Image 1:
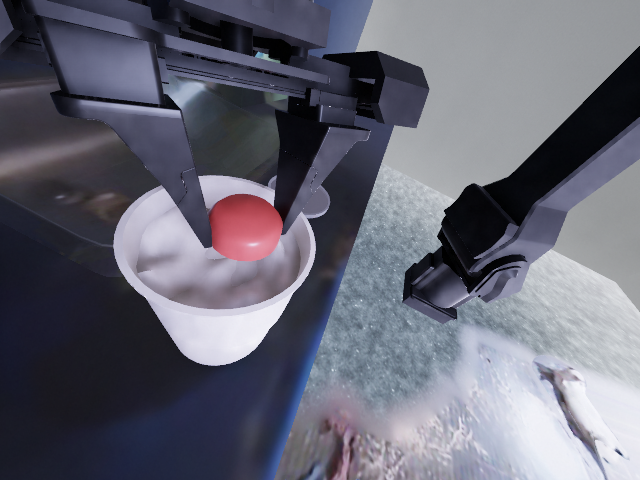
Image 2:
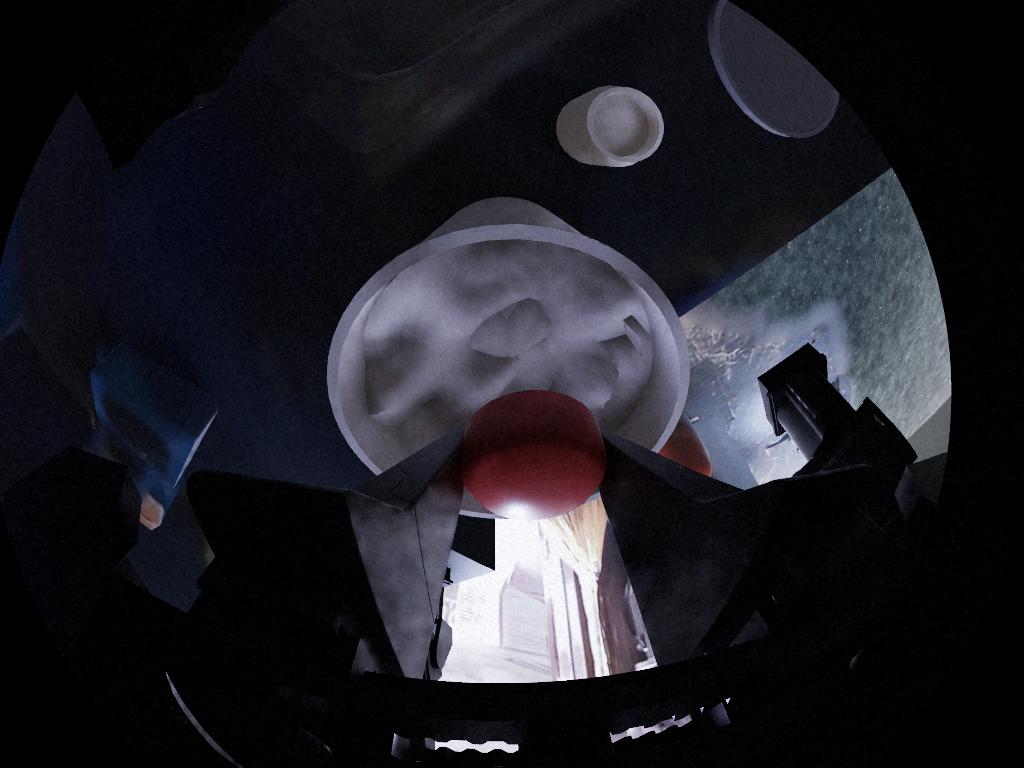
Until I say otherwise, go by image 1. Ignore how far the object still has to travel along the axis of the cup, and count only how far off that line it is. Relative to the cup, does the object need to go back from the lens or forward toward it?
Back from the lens, 5 mm.
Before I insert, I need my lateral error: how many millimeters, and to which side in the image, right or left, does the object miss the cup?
9 mm, right
